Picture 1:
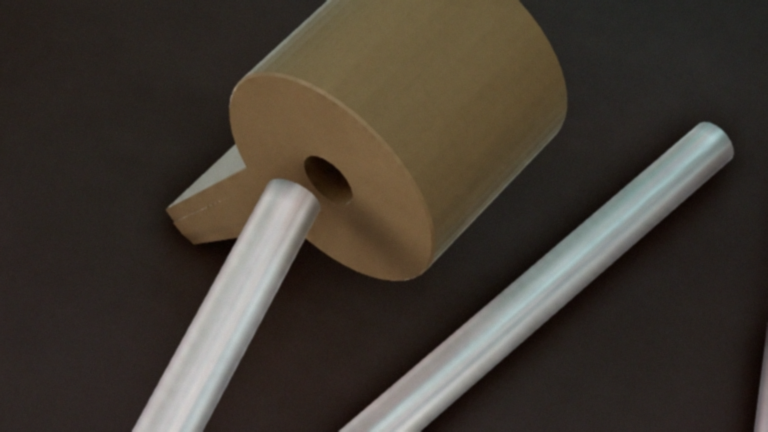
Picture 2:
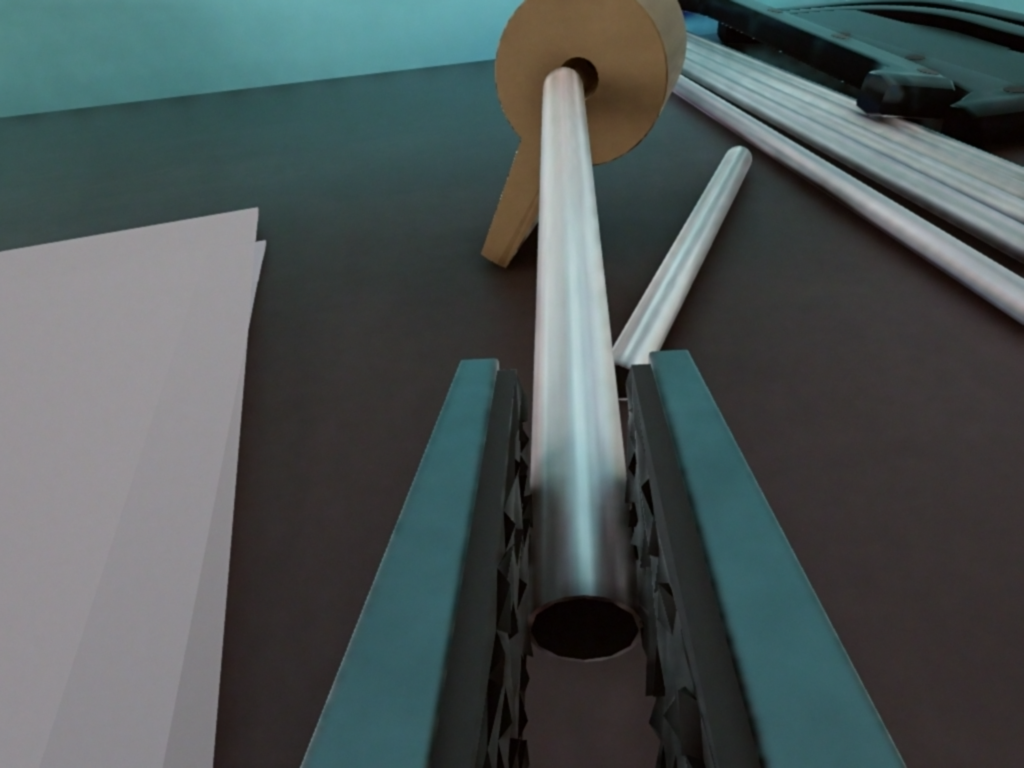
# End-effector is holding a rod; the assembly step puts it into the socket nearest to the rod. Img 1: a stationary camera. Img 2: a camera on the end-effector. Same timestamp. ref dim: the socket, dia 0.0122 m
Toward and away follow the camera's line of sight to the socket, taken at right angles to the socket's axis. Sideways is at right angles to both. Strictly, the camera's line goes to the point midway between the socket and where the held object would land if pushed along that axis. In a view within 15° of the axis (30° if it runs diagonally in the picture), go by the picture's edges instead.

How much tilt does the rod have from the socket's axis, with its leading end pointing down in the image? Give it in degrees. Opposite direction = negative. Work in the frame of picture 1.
-15
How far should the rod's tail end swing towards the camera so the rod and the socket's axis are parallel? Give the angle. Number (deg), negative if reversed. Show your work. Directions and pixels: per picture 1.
If it were straight, the rod would be seen about 63° from end-on
It's seen about 63° from end-on
Its tail end leans 63 - 63 = 0°
Answer: 0
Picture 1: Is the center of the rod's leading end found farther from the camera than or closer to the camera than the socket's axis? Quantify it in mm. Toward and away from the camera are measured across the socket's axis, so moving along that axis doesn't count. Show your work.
Picture 1: leading end at (294, 196), socket at (328, 180)
Picture 2: leading end at (563, 88), socket at (577, 79)
Let g be the gap along the axis, d the offset away from picture 1's camera, and s the offset downward in picture 1
s ≈ -2.4 mm
In picture 1 it looks 7.0 mm out along the axis: 0.88 g + 0.47 d = 7.0
In picture 2 it looks 4.6 mm out along the axis: 0.32 g + 0.8 d - 0.5 s = 4.6
Solving: g = 7.2 mm, d = 1.4 mm
Answer: 1.4 mm farther
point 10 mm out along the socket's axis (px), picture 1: (295, 212)
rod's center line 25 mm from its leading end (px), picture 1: (238, 300)
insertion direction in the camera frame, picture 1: [0.62, -0.63, 0.47]
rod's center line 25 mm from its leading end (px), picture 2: (564, 117)
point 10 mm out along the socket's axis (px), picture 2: (569, 88)
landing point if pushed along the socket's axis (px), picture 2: (569, 81)
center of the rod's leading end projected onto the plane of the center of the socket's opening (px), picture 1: (317, 174)
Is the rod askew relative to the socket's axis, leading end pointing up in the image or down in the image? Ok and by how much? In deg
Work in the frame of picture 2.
2° up
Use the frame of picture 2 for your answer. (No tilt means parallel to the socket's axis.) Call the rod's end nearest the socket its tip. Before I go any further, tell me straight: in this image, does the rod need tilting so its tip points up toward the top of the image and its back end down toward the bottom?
No
